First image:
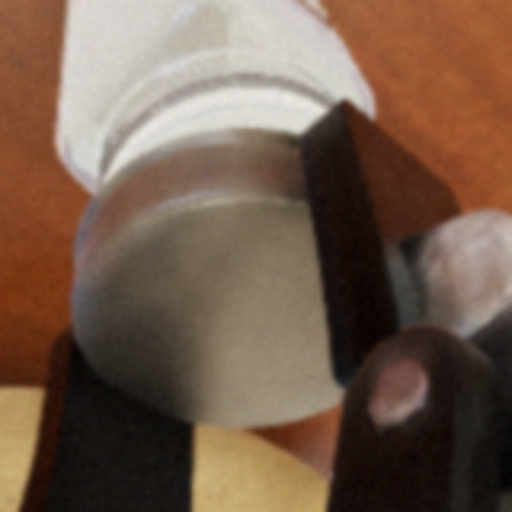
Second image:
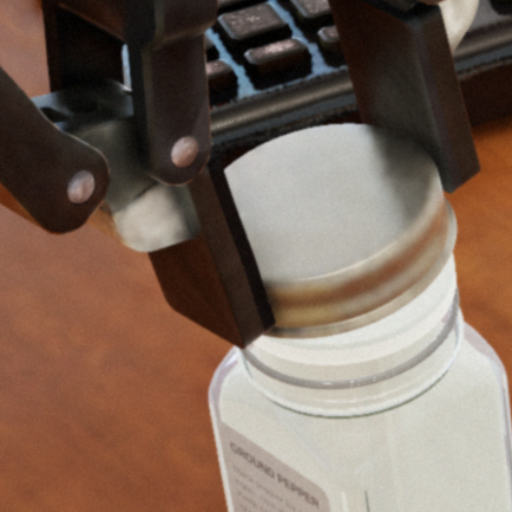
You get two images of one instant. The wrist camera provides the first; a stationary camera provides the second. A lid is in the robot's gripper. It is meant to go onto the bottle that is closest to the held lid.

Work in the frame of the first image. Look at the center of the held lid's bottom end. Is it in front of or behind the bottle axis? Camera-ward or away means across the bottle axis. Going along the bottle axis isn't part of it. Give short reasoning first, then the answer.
The first image: leading end at [241, 265], bottle at [243, 230]
The second image: leading end at [330, 253], bottle at [340, 268]
Let g be the gap along the axis, d the offset away from the first image's camera, and s the offset to the right in the first image
s ≈ -1.3 mm
In the first image it looks 4.4 mm out along the axis: 0.65 g + 0.76 d + 0.01 s = 4.4
In the second image it looks 2.9 mm out along the axis: 0.78 g - 0.63 d = 2.9
Solving: g = 5.0 mm, d = 1.6 mm
=> Behind
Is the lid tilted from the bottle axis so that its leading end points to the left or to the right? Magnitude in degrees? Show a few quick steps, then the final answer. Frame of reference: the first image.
Leading end at [241, 265]
10 mm back along its center line: [243, 319]
If it were straight, that would be at [252, 318]
The difference has a component of 9.5 px to the left
At about 8.03 px/mm, that's 9.5 / 8.03 = 1.2 mm
Its tail end leans asin(1.2 / 10) = 7° that way, so its leading end points to the right
=> 7° right
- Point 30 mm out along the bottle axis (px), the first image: [283, 402]
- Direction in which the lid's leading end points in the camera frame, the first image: [0.03, -0.55, 0.84]
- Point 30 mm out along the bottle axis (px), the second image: [320, 130]
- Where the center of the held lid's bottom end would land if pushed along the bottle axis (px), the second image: [333, 275]
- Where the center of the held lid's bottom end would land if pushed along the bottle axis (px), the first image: [235, 241]
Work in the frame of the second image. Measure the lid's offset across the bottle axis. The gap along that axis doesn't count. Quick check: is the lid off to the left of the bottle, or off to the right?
It's off to the left.
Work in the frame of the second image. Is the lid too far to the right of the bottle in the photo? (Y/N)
N
